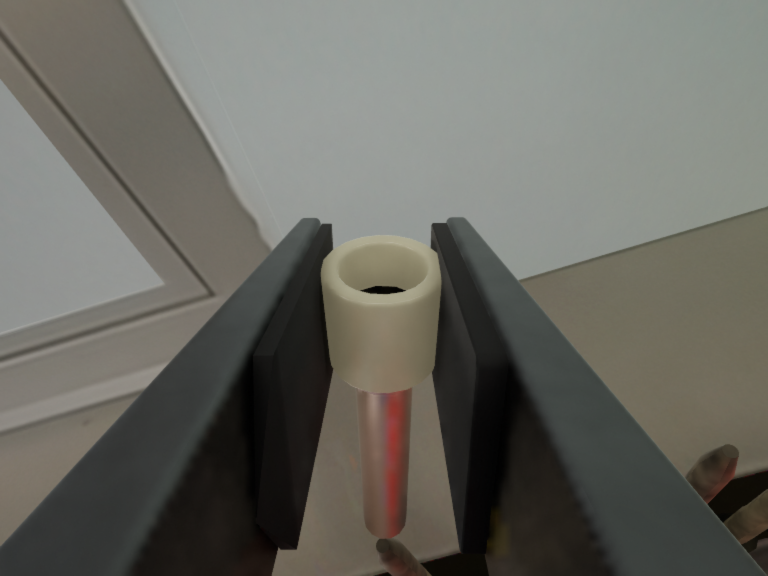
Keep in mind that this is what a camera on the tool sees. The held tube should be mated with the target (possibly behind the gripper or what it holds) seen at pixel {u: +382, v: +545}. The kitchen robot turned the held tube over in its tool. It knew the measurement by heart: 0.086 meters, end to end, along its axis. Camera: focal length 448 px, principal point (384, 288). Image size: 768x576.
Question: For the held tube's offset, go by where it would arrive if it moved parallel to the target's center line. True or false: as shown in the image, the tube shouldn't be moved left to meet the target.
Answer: False

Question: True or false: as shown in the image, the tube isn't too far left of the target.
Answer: True

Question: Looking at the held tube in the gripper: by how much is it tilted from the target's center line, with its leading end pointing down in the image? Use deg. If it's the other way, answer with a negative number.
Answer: +12

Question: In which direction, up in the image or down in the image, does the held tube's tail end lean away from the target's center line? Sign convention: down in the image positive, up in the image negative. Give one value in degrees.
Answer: -12

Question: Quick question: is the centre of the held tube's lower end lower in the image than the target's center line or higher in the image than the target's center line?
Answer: Higher
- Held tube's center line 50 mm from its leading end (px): (384, 403)
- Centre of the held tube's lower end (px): (385, 516)
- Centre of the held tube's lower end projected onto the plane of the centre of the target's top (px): (391, 523)
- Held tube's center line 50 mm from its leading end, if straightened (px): (329, 450)
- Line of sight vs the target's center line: 18°

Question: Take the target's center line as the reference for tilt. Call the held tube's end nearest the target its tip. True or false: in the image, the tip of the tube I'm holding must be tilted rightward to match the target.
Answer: True
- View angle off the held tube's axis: 26°
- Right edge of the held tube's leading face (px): (406, 517)
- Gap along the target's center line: 0.0078 m
